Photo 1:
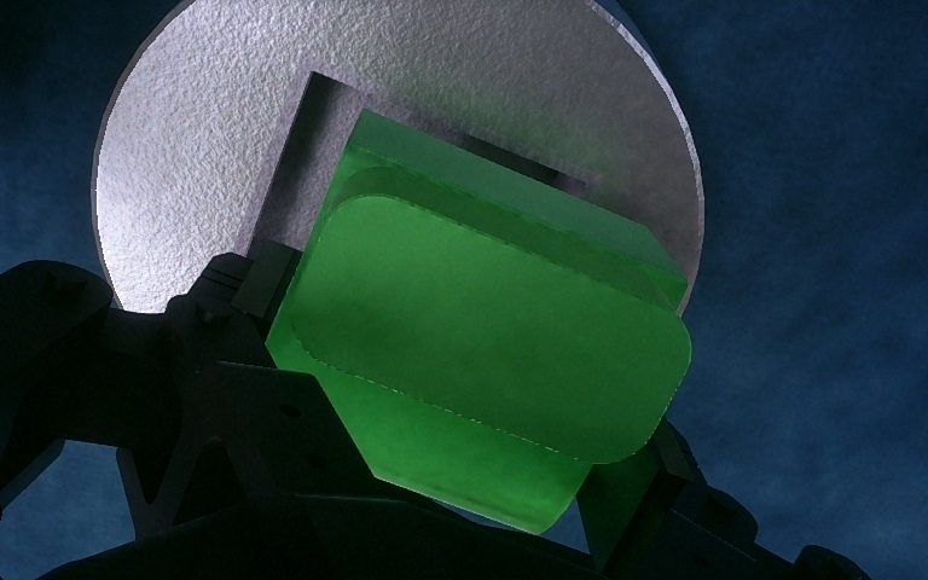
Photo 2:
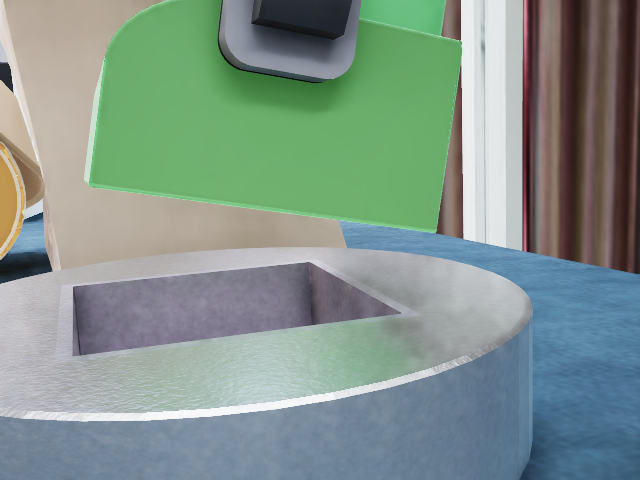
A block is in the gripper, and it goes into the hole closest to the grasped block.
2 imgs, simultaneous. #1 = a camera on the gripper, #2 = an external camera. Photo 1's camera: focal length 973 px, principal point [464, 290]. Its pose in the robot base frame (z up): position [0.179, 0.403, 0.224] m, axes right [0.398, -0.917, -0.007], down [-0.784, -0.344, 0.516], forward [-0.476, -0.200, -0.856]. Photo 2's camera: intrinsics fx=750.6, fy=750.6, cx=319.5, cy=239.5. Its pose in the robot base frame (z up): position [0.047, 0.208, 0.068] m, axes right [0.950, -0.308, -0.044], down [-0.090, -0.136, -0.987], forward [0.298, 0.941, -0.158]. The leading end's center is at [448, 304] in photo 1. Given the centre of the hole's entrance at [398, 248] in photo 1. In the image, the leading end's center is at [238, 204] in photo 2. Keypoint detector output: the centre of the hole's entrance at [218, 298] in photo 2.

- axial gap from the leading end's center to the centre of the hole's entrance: 22.4 mm
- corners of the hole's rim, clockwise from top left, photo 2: [72, 286], [309, 261], [402, 313], [72, 356]
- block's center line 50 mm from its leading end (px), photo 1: [452, 409]
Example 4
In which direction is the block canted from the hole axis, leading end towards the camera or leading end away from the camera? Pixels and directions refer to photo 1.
away
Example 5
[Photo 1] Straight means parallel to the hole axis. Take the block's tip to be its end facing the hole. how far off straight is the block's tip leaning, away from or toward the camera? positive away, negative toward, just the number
+12.2°
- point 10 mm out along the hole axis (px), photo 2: [215, 255]
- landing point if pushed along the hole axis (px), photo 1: [450, 252]
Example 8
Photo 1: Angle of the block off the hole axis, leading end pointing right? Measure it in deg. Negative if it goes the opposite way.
-0.9
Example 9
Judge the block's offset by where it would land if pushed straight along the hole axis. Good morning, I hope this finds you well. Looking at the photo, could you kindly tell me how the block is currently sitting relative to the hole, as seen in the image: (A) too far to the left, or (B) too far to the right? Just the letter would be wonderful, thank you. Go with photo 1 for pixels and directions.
B
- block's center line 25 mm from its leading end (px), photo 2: [254, 86]
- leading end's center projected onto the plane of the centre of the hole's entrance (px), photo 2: [245, 307]
